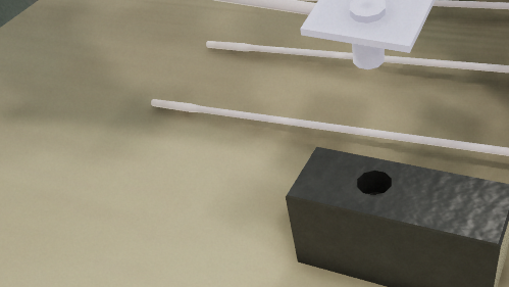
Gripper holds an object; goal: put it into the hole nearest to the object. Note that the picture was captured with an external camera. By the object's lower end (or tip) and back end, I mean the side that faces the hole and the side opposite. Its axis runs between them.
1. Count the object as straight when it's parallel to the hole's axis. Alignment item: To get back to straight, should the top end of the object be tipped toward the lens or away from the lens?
The top end should be tipped 6° away from the lens.

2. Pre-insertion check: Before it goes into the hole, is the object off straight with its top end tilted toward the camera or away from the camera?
Its top end is tilted 6° toward the camera.

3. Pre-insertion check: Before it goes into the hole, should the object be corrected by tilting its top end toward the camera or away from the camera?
Its top end should be tilted 6° away from the camera.
